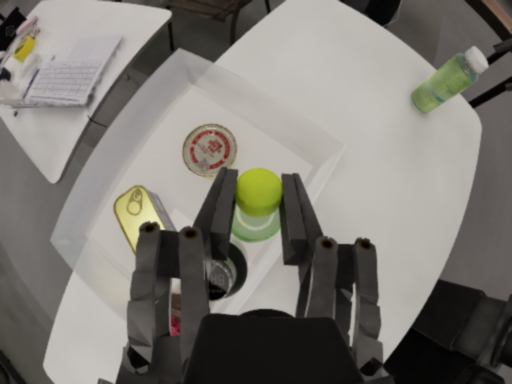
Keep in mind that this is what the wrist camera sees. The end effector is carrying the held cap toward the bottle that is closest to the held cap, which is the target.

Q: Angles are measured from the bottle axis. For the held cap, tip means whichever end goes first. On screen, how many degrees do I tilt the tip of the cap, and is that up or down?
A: 23°, up
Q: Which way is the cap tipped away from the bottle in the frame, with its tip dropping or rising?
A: dropping
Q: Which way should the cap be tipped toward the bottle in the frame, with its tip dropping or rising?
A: rising
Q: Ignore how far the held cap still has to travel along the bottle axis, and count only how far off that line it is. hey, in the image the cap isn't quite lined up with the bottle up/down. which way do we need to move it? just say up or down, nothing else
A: down
